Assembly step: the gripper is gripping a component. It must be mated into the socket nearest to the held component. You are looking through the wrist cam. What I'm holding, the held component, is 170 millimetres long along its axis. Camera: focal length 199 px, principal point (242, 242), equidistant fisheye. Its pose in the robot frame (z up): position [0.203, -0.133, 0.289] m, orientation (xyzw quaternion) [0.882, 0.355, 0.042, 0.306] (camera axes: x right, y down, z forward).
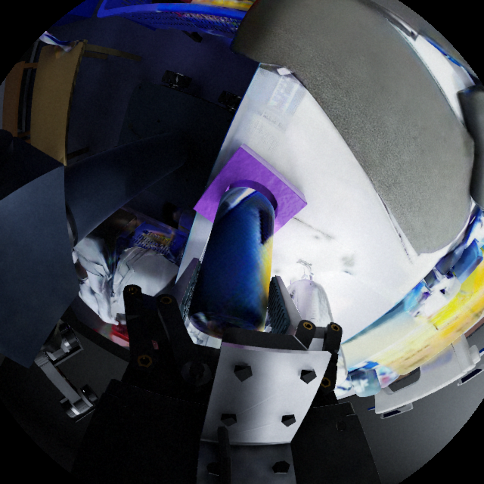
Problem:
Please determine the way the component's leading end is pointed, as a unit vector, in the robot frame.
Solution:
[-0.10, 0.02, -1.00]
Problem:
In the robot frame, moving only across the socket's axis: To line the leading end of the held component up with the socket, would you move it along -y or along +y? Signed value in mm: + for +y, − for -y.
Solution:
5.3
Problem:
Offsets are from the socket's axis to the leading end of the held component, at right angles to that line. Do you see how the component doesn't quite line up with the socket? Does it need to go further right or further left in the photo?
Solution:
It needs to go further right.
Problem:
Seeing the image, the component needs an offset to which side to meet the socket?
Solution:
The right
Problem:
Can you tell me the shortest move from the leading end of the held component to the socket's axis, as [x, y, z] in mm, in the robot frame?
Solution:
[0.8, 5.3, 0.0]
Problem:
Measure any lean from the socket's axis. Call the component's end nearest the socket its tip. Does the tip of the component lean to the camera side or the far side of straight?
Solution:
It leans to the camera side, by 3.5°.
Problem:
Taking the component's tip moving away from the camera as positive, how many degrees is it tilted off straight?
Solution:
-3.5°
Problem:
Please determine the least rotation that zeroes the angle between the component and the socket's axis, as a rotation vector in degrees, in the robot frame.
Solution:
[-1, -6, 0]
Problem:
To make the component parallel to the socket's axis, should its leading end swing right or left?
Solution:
Right
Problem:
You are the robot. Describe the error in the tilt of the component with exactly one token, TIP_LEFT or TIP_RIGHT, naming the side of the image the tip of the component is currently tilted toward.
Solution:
TIP_LEFT
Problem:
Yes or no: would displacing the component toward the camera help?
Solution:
Yes
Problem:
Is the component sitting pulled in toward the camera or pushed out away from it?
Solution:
Pushed out away from the camera, 4.2 mm.
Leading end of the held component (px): (247, 209)
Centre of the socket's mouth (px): (251, 204)
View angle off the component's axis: 30.2°
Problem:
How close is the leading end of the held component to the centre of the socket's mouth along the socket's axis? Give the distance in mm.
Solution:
Hard to tell from this far: probably 0 to 15 mm. A closer look would help.
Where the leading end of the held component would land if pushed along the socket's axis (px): (248, 206)
